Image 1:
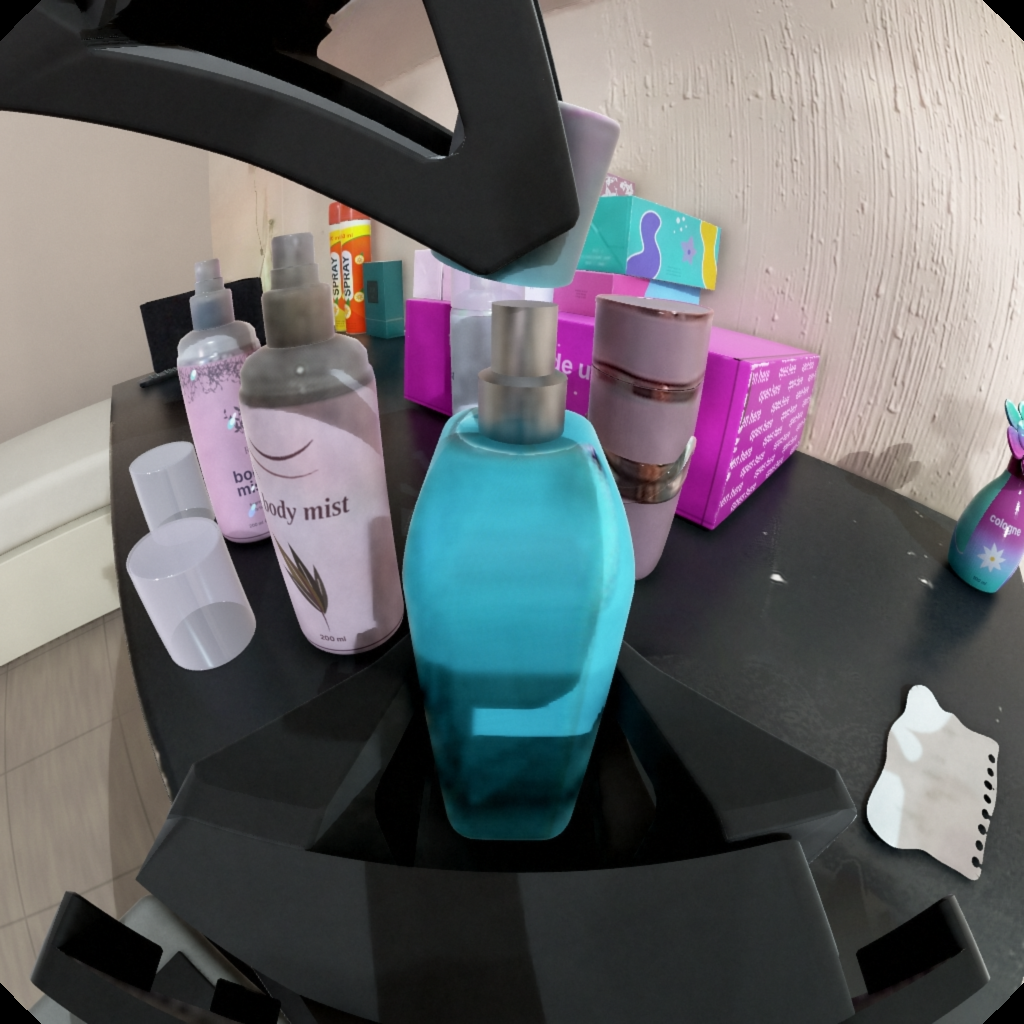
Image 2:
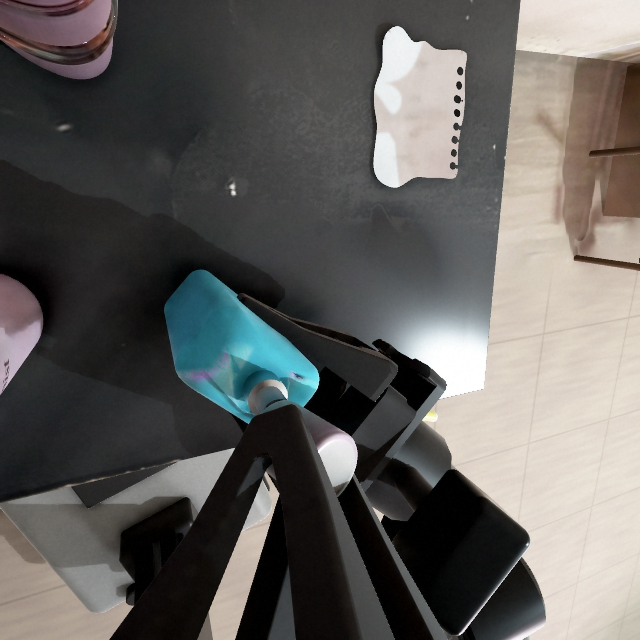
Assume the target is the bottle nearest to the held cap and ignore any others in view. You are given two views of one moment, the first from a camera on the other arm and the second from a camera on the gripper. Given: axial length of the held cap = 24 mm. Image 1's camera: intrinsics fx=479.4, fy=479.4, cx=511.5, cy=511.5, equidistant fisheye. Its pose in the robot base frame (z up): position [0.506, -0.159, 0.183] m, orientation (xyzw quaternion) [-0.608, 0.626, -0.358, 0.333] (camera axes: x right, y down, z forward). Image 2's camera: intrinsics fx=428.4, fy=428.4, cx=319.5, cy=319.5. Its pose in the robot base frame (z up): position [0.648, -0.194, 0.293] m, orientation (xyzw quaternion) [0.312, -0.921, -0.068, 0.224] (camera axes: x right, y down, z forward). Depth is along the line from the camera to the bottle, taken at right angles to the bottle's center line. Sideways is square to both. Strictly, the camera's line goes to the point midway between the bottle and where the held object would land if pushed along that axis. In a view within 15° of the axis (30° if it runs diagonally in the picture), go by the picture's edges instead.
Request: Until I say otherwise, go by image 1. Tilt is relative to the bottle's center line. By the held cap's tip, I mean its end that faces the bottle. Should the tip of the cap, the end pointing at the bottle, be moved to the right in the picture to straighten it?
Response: Yes

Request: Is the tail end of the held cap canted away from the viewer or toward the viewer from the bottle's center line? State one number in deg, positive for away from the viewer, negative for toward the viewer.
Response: -14

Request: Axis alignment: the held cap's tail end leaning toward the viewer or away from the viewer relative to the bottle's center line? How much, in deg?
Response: Toward, 14°
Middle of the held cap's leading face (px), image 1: [502, 260]
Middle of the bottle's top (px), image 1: [524, 303]
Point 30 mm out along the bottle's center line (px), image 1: [529, 111]
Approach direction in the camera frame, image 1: [-0.02, 0.85, 0.52]
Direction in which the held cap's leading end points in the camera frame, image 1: [-0.23, 0.68, 0.70]
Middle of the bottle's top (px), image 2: [277, 413]
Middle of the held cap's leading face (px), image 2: [277, 433]
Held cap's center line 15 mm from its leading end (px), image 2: [308, 455]
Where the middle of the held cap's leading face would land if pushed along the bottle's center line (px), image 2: [271, 422]
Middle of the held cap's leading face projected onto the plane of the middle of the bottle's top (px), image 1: [501, 303]

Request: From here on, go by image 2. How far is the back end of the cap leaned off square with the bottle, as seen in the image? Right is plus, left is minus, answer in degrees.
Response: 17°
